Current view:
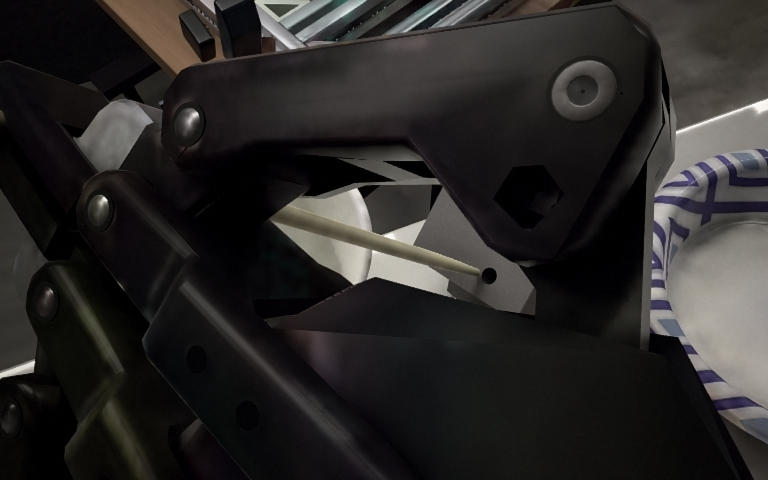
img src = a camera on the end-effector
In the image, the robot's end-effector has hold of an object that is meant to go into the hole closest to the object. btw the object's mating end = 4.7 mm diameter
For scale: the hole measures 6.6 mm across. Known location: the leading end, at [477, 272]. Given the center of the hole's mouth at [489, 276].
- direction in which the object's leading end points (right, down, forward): [0.60, 0.19, 0.78]
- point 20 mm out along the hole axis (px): [463, 268]
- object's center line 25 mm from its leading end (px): [443, 262]

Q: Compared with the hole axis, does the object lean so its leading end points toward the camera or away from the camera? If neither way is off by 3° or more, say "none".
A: none
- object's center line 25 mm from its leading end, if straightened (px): [443, 262]
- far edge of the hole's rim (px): [481, 273]

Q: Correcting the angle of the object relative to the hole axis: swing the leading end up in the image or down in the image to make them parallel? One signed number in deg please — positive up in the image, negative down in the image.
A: 0

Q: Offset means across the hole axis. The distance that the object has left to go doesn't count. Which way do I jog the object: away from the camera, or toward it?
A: toward

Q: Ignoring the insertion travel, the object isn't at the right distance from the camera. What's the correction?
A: Bring it closer to the camera.
